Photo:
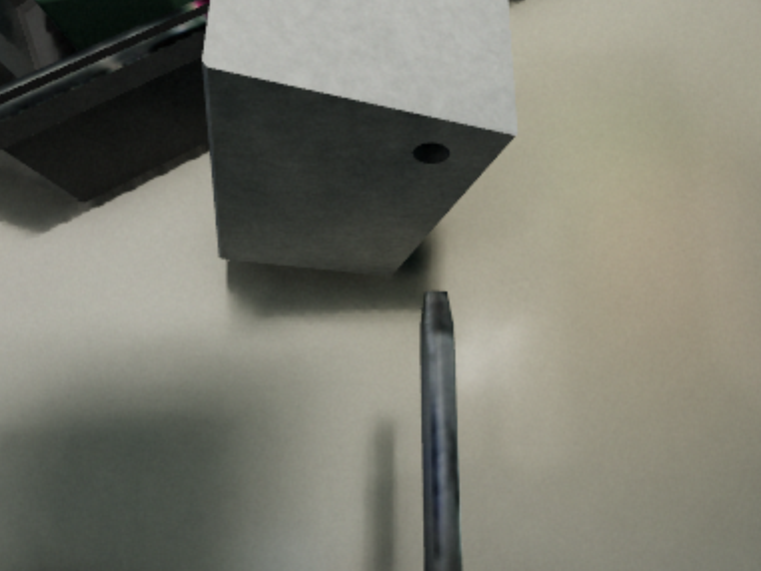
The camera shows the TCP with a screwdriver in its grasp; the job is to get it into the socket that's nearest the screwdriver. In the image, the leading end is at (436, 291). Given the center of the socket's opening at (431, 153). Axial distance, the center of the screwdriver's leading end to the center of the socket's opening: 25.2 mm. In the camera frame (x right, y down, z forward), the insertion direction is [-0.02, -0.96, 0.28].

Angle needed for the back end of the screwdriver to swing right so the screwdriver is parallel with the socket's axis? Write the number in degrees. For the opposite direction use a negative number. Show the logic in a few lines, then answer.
Leading end at (436, 291)
30 mm back along its center line: (438, 505)
If it were straight, that would be at (439, 506)
The difference has a component of 1.2 px left
At about 7.43 px/mm, that's 1.2 / 7.43 = 0.2 mm
Its back end leans asin(0.2 / 30) = 0° that way
=> 0
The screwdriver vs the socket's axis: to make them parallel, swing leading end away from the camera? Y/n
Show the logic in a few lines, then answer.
If it were straight, the screwdriver would be seen about 73° from end-on
It's seen about 76° from end-on
Its back end leans 76 - 73 = 3° away from the camera, so its leading end points toward the camera
=> Yes
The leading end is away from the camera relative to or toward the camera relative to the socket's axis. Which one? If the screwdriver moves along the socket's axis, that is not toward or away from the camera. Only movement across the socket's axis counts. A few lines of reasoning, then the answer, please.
Leading end at (436, 291), socket at (431, 153)
Gap along the axis ≈ 25.2 mm
Pushed straight in, it lands at (433, 145)
Its miss has a component of 8.5 px toward the camera
Scale that way ≈ 3.39 px/mm
Offset = 8.5 / 3.39 = 2.5 mm
=> Toward
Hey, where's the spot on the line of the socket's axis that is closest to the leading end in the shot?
(433, 296)
